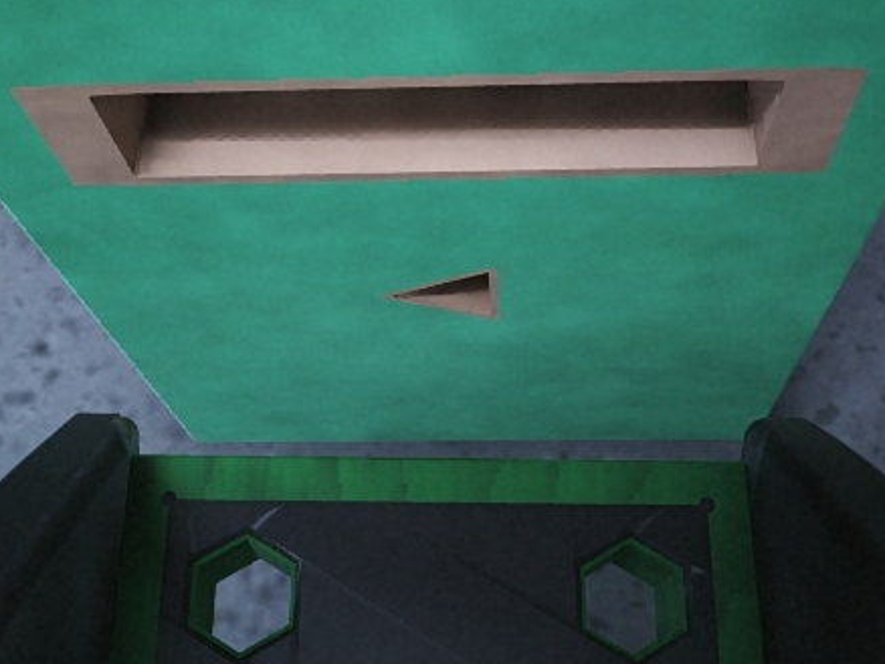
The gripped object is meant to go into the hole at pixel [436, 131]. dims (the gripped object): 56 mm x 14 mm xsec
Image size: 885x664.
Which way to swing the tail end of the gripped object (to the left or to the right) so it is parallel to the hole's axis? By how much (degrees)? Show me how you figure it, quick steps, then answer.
Leading end at (437, 472)
10 mm back along its center line: (436, 581)
If it were straight, that would be at (436, 580)
The difference has a component of 0.5 px to the right
At about 10.88 px/mm, that's 0.5 / 10.88 = 0.0 mm
Its tail end leans asin(0.0 / 10) = 0° that way
Answer: 0 degrees
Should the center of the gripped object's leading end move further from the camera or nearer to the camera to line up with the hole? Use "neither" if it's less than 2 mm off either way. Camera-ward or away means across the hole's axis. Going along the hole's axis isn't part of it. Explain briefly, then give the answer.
Leading end at (437, 472), hole at (436, 131)
Gap along the axis ≈ 23.1 mm
Pushed straight in, it lands at (439, 251)
Its miss has a component of 119.0 px further from the camera
Scale that way ≈ 4.71 px/mm
Offset = 119.0 / 4.71 = 25.3 mm
Answer: nearer
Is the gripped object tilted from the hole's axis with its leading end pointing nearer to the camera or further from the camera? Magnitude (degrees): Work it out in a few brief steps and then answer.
If it were straight, the gripped object would be seen about 75° from end-on
It's seen about 78° from end-on
Its tail end leans 78 - 75 = 3° further from the camera, so its leading end points nearer to the camera
Answer: nearer, 3 degrees
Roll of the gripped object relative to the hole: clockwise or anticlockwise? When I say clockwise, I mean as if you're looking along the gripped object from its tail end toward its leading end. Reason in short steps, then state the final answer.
Across its leading end, its midline runs from (142, 469) to (730, 476)
Matched to the hole, that would run from (148, 474) to (734, 471)
So it's rolled about 5° clockwise
Answer: clockwise
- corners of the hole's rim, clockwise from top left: (86, 94), (786, 78), (756, 165), (134, 177)
